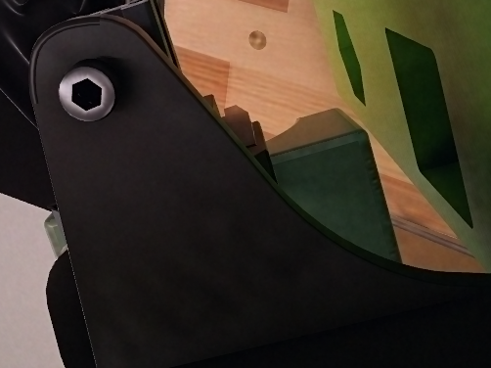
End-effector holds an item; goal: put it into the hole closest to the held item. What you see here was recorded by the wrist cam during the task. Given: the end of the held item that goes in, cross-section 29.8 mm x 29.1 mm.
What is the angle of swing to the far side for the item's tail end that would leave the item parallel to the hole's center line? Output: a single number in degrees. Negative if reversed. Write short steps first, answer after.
If it were straight, the item would be seen about 83° from end-on
It's seen about 83° from end-on
Its tail end leans 83 - 83 = 0°
Final answer: 0

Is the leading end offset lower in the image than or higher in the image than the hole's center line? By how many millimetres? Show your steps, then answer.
Leading end at [373, 186], hole at [425, 119]
Gap along the axis ≈ 13.6 mm
Pushed straight in, it lands at [442, 167]
Its miss has a component of 50.3 px toward the bottom of the picture
Scale that way ≈ 5.13 px/mm
Offset = 50.3 / 5.13 = 9.8 mm
Final answer: 9.8 mm lower

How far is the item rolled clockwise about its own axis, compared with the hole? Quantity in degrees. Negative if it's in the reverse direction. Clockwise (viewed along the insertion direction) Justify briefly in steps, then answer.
Across its leading end, its midline runs from [353, 115] to [391, 255]
Matched to the hole, that would run from [355, 116] to [390, 252]
So it's rolled about 5° counterclockwise
Final answer: -5

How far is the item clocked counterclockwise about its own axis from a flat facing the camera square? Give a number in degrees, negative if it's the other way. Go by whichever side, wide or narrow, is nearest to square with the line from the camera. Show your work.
Across its leading end, its midline runs from [353, 115] to [391, 255]
Square to the camera, that would run from [350, 114] to [396, 260]
So it's rolled about 18° clockwise
Final answer: -18

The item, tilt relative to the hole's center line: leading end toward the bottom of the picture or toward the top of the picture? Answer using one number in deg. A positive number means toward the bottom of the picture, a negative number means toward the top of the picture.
0
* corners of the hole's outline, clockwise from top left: [383, 26], [434, 50], [474, 232], [418, 170]
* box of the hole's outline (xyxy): [383, 26, 474, 232]
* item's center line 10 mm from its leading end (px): [323, 199]
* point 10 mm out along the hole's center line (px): [375, 134]
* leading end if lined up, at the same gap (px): [357, 139]
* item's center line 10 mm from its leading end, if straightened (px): [323, 199]
